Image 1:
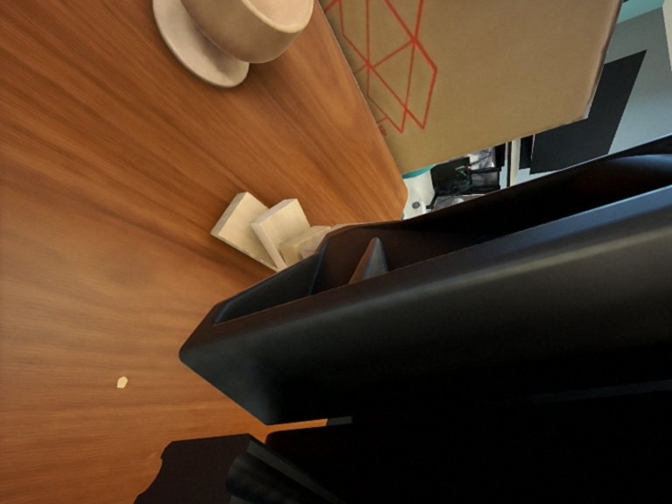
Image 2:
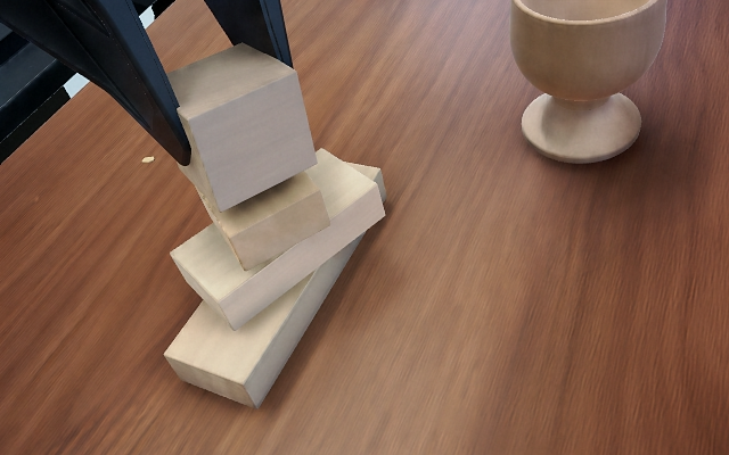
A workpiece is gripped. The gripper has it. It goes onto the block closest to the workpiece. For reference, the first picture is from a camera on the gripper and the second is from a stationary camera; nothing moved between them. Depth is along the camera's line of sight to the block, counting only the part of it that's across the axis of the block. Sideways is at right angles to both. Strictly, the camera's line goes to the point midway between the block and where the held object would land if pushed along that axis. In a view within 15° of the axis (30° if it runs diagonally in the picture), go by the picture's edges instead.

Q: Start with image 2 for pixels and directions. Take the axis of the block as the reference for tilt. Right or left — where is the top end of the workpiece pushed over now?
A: It is pushed over to the right.
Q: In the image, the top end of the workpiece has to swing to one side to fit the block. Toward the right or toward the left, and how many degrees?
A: Toward the left, 4°
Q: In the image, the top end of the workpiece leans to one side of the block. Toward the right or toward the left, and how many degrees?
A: Toward the right, 4°
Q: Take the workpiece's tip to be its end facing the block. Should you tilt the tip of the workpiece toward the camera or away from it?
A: away
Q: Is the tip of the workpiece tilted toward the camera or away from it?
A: toward
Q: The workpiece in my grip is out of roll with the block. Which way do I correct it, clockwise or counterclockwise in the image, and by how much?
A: Clockwise, by 5°.
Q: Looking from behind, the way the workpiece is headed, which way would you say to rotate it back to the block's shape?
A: Clockwise.
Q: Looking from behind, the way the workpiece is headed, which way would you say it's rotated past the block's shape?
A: Counterclockwise.
